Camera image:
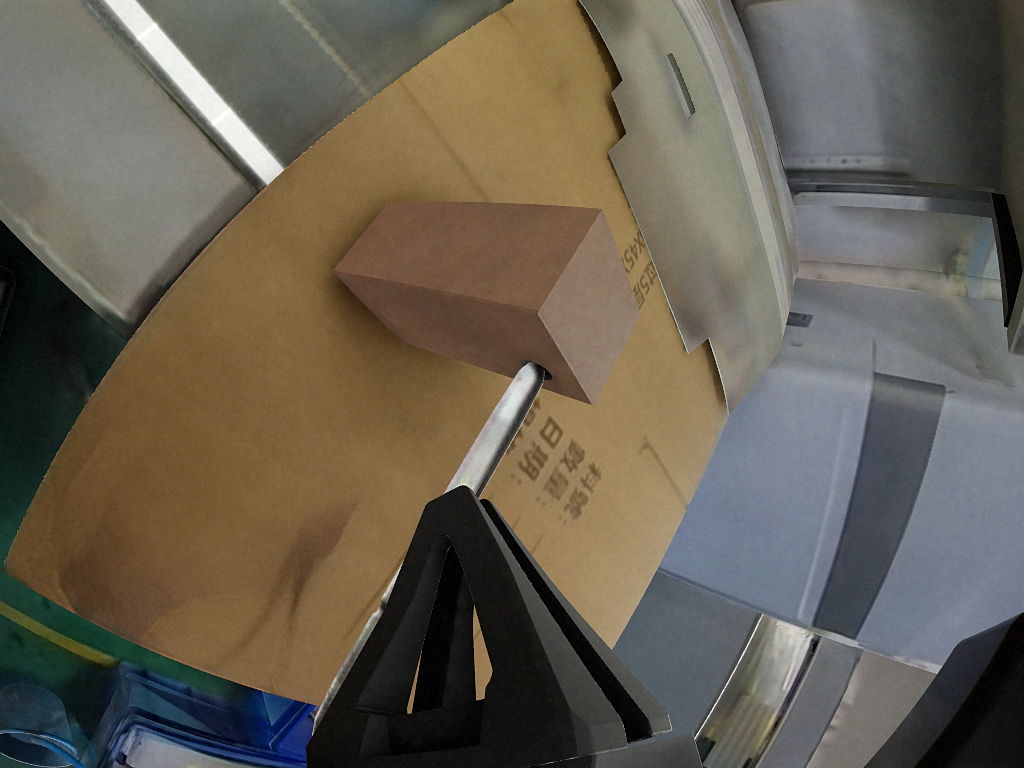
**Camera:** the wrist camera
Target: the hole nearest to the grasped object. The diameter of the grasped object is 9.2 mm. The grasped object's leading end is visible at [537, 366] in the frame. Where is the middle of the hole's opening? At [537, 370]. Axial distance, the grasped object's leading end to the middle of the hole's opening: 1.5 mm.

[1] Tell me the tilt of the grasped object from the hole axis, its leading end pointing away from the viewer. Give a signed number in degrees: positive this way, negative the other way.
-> 1.5
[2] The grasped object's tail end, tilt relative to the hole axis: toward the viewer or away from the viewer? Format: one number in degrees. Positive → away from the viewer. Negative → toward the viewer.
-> -1.5
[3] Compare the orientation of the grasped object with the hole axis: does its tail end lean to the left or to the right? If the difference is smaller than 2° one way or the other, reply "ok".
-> ok
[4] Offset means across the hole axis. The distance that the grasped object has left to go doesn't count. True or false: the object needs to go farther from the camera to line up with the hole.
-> True
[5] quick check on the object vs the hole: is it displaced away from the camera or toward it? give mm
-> toward the camera, 7.4 mm
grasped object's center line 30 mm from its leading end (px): [488, 450]
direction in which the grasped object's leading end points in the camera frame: [0.49, -0.82, 0.30]
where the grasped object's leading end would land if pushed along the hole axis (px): [539, 362]
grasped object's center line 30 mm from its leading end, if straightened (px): [487, 450]
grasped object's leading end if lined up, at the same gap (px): [534, 374]
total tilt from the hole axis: 1.5°
